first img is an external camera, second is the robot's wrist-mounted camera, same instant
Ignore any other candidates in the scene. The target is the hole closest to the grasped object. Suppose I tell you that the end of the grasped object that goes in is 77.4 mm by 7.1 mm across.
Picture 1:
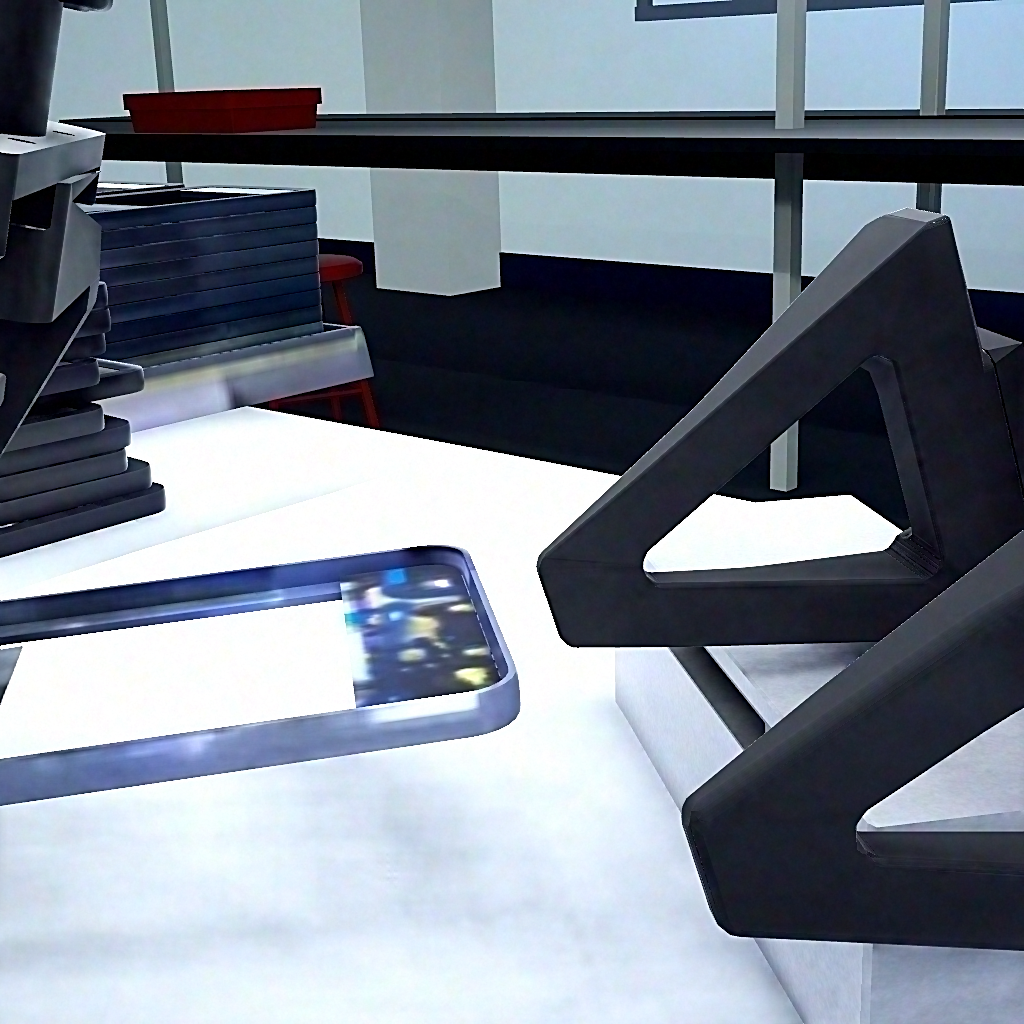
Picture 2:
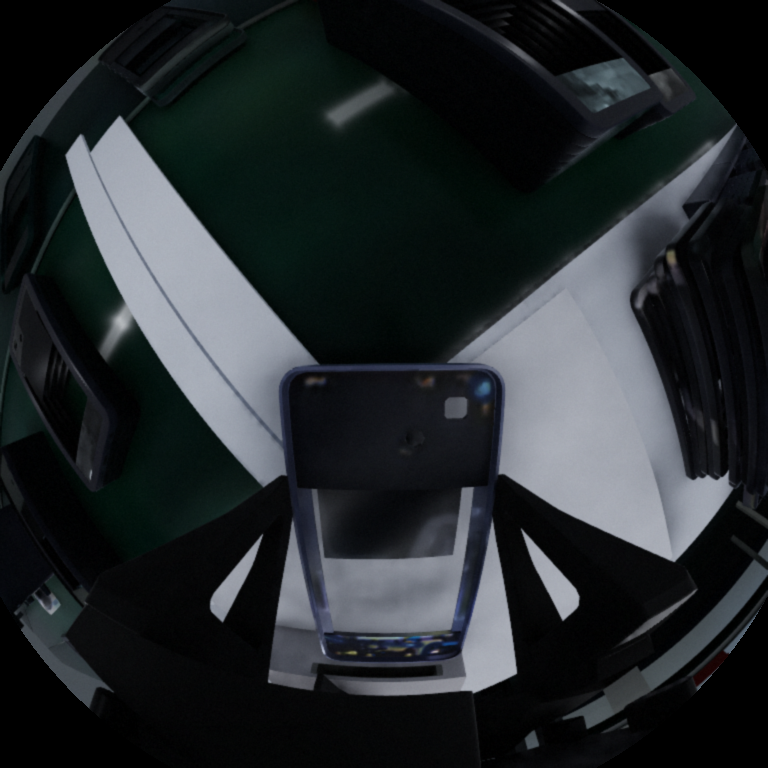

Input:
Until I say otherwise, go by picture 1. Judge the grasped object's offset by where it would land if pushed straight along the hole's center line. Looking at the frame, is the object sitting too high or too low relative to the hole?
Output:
Too high

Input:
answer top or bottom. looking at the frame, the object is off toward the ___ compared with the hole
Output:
top

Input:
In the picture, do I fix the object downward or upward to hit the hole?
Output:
Fix it downward in the picture.

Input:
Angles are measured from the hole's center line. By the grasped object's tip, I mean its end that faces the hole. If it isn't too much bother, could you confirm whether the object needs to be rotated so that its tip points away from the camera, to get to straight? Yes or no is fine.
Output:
Yes

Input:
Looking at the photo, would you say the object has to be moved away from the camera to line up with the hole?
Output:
No

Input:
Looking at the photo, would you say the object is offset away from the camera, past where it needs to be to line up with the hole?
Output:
Yes

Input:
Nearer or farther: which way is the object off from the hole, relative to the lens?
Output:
Farther

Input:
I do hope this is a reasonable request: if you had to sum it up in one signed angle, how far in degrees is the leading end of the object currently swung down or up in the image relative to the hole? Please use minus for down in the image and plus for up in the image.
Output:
+3°

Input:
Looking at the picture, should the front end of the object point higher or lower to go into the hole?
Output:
lower
